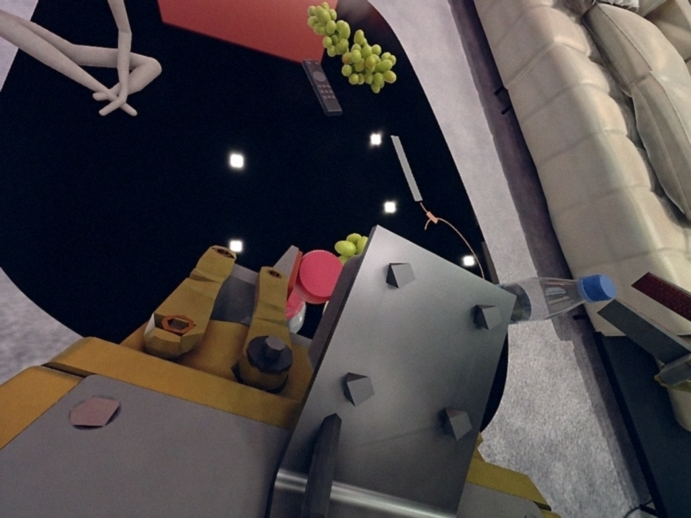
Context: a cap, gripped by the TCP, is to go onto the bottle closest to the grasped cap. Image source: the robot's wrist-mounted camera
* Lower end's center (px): (315, 279)
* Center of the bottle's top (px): (286, 291)
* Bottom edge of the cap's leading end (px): (314, 304)
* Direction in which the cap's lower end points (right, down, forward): [-0.36, 0.30, 0.88]

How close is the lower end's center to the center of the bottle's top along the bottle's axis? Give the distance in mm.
Unclear from nearly end-on: roughly 0 to 18 mm. A side view would settle it.
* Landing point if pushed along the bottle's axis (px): (312, 282)
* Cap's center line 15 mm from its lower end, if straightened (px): (322, 273)

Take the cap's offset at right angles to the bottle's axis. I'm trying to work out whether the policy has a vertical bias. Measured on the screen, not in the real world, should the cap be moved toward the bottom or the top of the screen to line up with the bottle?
Bottom

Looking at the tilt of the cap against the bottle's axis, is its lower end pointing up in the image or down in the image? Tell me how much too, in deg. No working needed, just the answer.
Up, 0.4 degrees

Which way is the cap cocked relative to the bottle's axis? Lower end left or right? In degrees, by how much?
0.0 degrees
